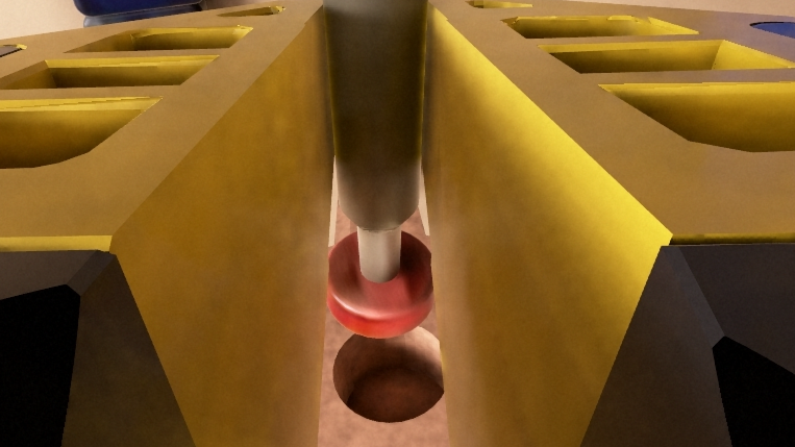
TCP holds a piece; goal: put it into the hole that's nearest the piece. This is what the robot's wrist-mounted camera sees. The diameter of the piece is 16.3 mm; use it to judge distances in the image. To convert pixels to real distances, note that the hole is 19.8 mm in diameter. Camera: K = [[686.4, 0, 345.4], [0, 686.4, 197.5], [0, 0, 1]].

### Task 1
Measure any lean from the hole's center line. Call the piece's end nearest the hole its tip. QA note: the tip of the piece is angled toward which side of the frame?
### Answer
Left

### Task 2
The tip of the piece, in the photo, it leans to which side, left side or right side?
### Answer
left

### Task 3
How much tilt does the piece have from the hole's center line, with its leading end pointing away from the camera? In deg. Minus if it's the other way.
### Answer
4

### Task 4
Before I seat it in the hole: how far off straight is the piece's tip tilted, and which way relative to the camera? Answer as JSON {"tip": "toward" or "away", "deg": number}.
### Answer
{"tip": "away", "deg": 4}
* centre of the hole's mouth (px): [390, 368]
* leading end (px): [380, 293]
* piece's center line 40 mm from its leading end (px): [376, 75]
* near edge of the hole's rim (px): [398, 422]
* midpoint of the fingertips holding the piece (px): [375, 49]
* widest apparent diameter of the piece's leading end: 109 px
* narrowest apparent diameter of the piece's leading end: 89 px
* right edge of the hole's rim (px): [449, 361]
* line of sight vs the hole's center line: 34°
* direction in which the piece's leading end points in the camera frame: [0.05, 0.69, 0.72]
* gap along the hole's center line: 20 mm
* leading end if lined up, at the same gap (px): [380, 294]
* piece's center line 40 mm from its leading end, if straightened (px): [347, 63]
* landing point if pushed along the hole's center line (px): [391, 368]
